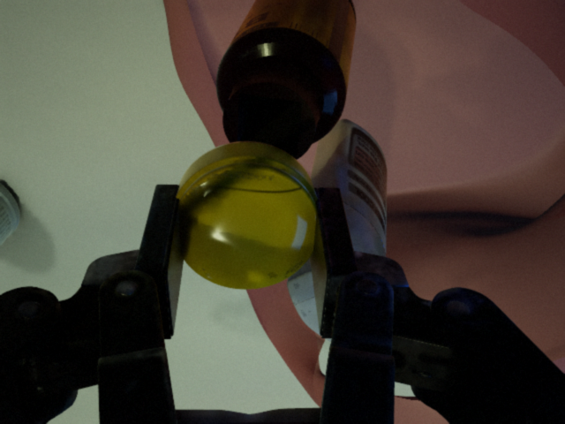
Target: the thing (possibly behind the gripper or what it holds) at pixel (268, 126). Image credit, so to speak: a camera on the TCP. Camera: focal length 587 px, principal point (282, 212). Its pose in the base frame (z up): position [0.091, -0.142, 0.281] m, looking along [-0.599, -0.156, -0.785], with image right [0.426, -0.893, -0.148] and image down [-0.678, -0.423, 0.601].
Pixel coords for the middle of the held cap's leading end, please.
(246, 205)

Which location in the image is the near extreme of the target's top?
(282, 84)

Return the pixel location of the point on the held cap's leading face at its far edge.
(229, 261)

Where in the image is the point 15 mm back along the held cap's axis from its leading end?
(247, 233)

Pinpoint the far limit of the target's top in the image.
(256, 163)

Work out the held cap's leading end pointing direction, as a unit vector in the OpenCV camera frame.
[-0.07, -0.51, 0.86]

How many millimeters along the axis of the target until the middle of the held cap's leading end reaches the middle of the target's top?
40 mm

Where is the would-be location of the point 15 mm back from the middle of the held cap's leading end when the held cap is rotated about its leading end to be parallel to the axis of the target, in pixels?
(235, 238)

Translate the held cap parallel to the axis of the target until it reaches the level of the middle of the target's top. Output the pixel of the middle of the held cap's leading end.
(269, 136)

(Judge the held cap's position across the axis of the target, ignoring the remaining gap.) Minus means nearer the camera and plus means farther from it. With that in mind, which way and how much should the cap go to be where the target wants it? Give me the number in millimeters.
-4 mm

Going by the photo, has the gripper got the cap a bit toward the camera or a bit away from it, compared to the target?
A bit away from the camera, 4 mm.

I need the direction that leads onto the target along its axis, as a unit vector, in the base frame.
[0.00, 0.00, -1.00]

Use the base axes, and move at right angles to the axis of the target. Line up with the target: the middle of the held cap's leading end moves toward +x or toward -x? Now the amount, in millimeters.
+x, 3 mm

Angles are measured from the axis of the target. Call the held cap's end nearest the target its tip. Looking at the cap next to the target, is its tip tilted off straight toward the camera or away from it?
Its tip is tilted off away from the camera.

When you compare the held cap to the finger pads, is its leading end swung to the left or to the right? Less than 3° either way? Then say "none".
none

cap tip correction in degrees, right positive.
10

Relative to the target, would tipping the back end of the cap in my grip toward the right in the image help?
No

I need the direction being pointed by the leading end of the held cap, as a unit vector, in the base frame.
[-0.20, 0.14, -0.97]

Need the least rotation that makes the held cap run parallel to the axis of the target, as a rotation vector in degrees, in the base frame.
[-8, -12, 0]
